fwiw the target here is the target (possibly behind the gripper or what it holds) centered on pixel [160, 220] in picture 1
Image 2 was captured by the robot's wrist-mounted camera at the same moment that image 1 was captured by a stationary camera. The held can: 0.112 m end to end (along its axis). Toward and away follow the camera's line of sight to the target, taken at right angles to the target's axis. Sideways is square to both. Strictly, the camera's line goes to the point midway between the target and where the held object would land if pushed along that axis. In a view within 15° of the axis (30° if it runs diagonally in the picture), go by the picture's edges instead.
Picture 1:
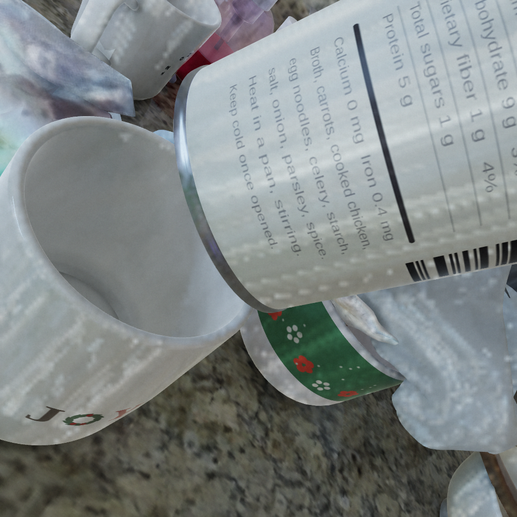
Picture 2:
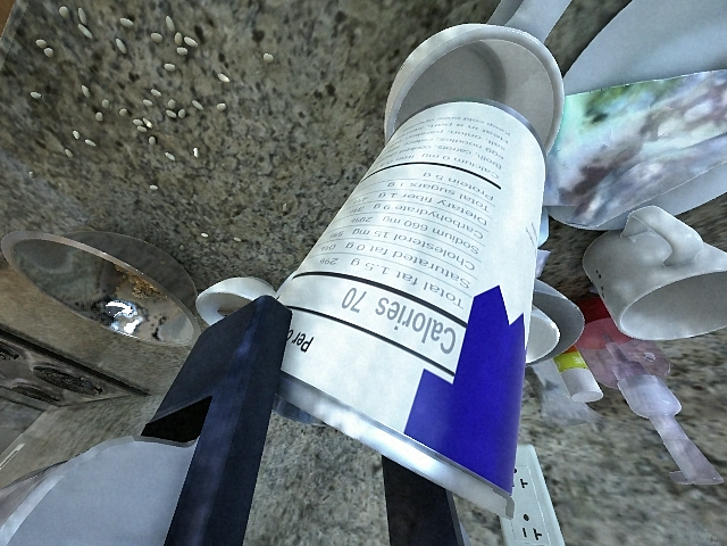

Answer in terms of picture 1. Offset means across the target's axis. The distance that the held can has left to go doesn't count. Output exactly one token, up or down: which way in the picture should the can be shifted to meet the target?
up
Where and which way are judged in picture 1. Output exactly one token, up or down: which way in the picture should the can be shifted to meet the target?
up
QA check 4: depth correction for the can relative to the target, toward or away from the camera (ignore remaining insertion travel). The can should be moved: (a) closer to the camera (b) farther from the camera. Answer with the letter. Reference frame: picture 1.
a
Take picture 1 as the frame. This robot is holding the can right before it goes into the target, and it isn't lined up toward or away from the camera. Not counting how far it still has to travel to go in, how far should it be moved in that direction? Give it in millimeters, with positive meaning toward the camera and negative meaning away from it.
+6.0 mm
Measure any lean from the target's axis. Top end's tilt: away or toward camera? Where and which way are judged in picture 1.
away
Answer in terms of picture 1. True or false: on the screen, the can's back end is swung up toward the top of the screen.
False
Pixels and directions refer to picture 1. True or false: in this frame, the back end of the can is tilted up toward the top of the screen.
False
